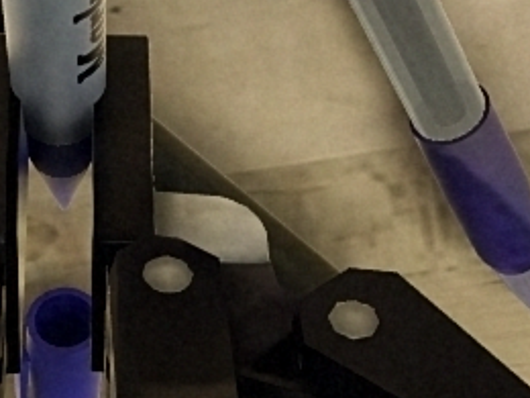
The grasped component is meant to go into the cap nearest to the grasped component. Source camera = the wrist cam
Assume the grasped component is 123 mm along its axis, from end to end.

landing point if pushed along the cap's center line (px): [66, 309]
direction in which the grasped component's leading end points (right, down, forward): [-0.06, 0.42, 0.90]
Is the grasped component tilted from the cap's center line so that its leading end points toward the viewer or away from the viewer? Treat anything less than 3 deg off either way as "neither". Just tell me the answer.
away
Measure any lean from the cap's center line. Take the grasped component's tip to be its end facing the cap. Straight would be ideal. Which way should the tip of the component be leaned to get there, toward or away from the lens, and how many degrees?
Toward the lens, 10.2°
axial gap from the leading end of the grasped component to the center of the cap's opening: 28.8 mm
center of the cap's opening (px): [64, 320]
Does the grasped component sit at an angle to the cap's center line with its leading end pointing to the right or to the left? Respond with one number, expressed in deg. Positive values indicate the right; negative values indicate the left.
0.7
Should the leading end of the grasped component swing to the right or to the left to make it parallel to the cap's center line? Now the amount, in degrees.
left, 0.7 deg
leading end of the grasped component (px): [64, 207]
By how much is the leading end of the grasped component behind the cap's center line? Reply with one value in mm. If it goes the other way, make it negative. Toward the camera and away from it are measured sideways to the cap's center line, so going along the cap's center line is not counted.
1.9
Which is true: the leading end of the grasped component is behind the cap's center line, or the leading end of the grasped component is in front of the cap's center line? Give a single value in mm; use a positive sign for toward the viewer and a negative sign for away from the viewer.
-1.9
